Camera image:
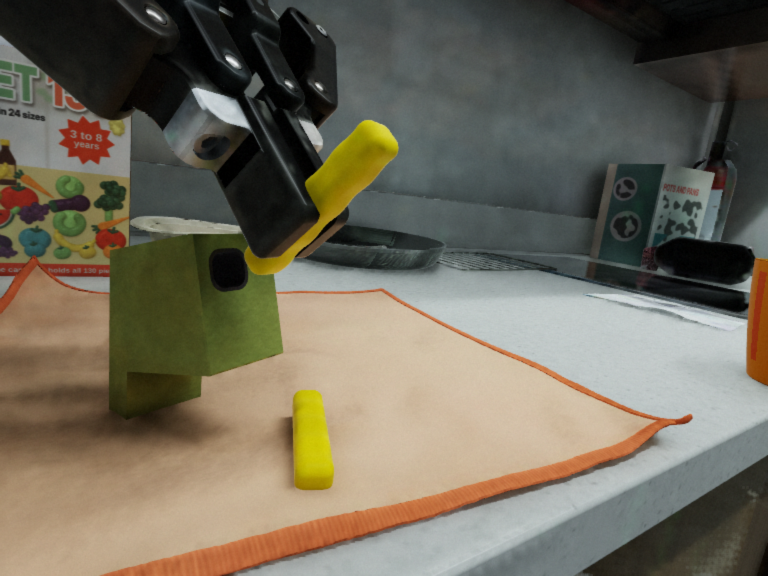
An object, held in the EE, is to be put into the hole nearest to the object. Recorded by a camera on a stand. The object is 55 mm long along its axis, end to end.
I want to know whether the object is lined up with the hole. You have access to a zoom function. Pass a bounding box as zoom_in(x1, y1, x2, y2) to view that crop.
zoom_in(190, 150, 390, 350)
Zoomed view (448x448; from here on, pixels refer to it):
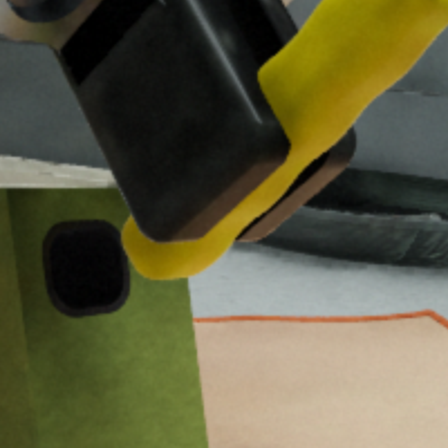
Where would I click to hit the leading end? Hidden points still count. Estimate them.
(151, 260)
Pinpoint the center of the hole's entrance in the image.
(88, 267)
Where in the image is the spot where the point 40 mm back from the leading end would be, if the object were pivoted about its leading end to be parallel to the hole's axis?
(404, 228)
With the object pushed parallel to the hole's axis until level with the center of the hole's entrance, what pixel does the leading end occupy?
(87, 268)
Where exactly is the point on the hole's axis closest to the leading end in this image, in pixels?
(152, 259)
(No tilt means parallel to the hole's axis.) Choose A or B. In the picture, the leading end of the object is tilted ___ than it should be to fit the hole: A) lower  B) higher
A
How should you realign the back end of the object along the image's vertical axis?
Tilt it down
